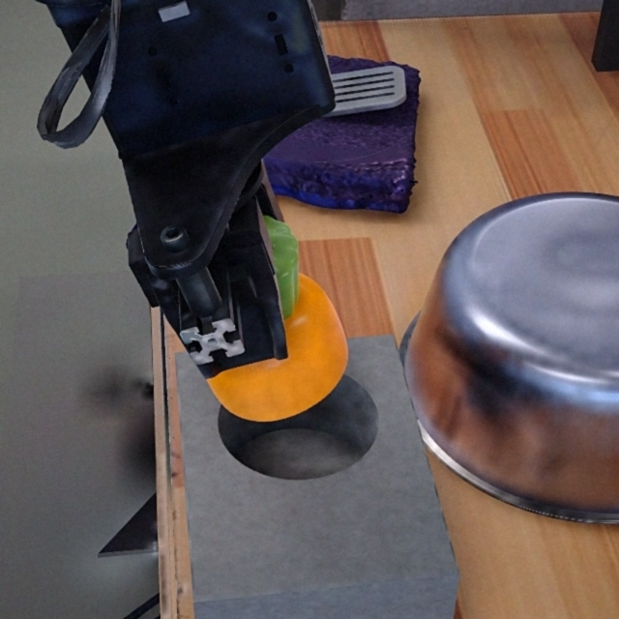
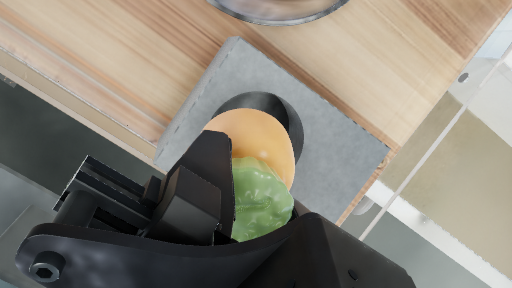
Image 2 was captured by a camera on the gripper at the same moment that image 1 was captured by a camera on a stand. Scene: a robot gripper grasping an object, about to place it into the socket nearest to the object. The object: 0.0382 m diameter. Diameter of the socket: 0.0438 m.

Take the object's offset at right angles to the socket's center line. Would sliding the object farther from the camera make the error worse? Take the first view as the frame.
Yes
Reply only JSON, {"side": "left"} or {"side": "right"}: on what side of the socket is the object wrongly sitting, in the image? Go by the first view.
{"side": "left"}
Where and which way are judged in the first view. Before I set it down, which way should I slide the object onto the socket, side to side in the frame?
Right
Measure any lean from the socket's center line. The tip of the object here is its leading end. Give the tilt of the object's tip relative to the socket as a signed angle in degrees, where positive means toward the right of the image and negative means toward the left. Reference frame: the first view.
+16°
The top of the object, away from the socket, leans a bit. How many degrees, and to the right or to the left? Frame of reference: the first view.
16° to the left
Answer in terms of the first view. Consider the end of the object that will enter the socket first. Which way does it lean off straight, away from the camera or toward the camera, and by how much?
Away from the camera, 5°
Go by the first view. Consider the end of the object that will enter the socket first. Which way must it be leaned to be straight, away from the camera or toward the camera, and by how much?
Toward the camera, 5°
